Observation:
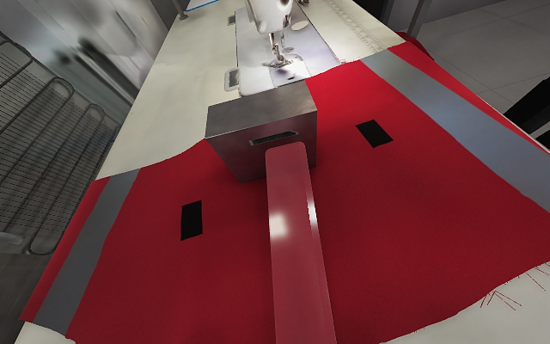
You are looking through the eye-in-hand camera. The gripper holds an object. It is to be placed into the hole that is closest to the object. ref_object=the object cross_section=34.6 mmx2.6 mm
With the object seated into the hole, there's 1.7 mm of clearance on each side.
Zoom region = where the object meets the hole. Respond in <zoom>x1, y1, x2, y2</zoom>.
<zoom>210, 94, 460, 344</zoom>
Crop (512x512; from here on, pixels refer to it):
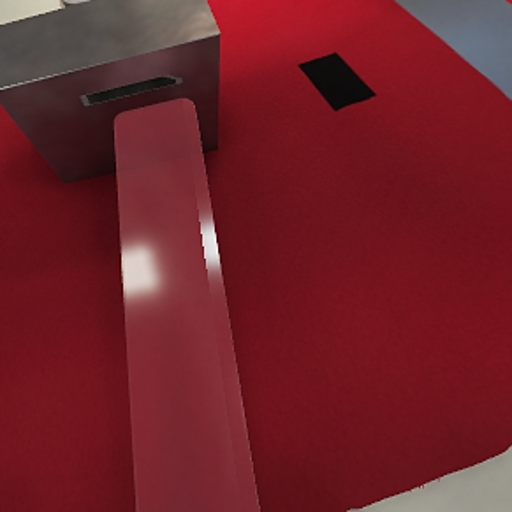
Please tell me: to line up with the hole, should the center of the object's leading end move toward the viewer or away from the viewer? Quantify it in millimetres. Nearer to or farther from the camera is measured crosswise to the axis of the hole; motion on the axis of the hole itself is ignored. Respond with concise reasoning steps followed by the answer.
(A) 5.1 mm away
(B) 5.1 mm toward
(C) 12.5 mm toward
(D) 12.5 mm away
Leading end at (152, 106), hole at (131, 89)
Gap along the axis ≈ 7.2 mm
Pushed straight in, it lands at (149, 94)
Its miss has a component of 8.3 px away from the viewer
Scale that way ≈ 1.64 px/mm
Offset = 8.3 / 1.64 = 5.1 mm
Answer: B
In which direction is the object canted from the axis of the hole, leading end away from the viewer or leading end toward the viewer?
Toward
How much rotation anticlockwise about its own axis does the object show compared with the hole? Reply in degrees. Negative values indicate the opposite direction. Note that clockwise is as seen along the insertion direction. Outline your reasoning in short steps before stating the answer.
Across its leading end, its midline runs from (117, 114) to (189, 97)
Matched to the hole, that would run from (115, 112) to (190, 100)
So it's rolled about 9° anticlockwise
Answer: 9
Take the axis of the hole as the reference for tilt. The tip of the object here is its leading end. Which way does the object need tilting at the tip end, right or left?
Left
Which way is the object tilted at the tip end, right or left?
Right
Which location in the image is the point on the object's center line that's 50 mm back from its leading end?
(165, 225)
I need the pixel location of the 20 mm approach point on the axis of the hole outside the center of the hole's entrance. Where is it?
(138, 126)
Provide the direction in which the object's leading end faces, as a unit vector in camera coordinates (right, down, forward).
[-0.07, -0.93, 0.37]
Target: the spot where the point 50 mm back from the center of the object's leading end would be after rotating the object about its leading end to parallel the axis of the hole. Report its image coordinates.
(176, 216)
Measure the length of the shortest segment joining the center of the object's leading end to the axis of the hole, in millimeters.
8.9 mm
